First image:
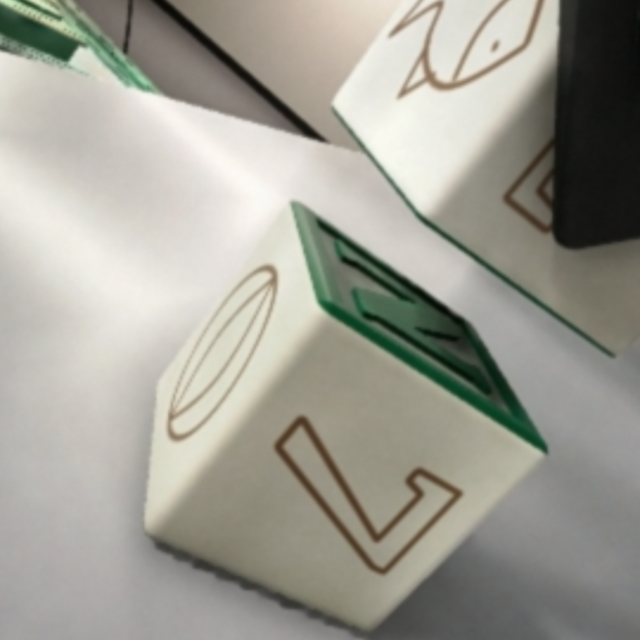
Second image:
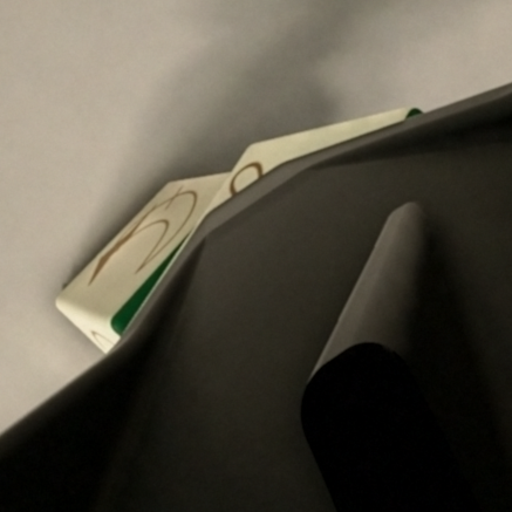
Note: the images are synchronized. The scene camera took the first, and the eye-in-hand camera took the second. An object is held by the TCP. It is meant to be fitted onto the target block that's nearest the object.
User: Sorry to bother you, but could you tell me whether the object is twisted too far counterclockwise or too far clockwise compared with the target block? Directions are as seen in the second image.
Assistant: Counterclockwise
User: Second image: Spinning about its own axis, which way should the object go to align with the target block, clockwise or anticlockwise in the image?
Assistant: It should go clockwise.
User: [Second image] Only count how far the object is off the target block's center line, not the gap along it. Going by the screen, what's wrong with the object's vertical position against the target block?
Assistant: It's high
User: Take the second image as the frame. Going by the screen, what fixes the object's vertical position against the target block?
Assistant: Bring it lower
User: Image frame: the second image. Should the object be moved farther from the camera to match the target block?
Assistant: Yes
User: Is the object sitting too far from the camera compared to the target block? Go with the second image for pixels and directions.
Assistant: No
